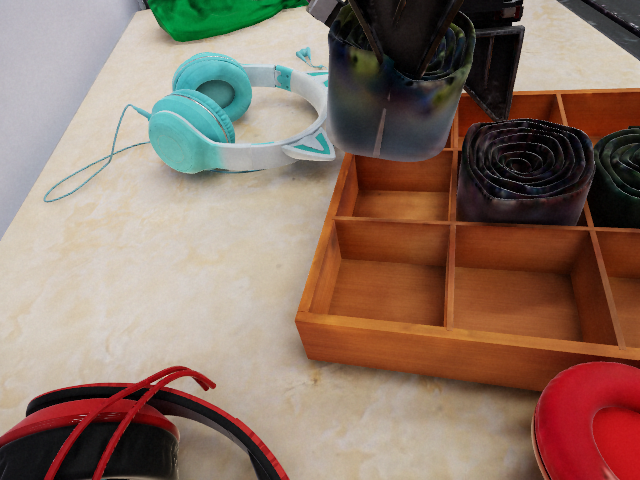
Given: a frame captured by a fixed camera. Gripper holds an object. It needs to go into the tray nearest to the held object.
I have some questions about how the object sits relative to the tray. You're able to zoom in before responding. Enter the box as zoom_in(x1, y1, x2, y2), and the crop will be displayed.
zoom_in(260, 30, 480, 250)
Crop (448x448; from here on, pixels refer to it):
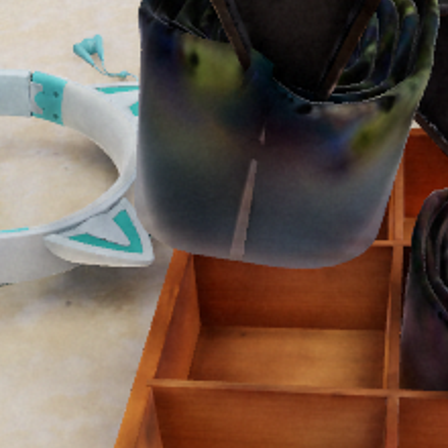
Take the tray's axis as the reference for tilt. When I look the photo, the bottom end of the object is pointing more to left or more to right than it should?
left
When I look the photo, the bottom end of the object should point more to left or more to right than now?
right
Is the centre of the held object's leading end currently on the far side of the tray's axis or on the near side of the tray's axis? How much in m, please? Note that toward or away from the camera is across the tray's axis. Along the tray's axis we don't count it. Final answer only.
near side, 0.0005 m
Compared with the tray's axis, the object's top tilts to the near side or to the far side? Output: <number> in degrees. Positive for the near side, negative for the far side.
4
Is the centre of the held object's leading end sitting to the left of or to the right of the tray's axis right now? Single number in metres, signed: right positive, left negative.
-0.0049
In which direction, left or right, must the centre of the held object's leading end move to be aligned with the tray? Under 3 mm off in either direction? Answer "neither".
right
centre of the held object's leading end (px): (260, 188)
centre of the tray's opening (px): (278, 309)
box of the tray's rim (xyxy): [152, 244, 393, 390]
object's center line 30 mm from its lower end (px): (274, 108)
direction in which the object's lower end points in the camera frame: [-0.02, 0.62, 0.79]
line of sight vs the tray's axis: 50 degrees
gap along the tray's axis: 0.0533 m
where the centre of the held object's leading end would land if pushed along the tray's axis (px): (265, 311)
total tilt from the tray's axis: 11 degrees
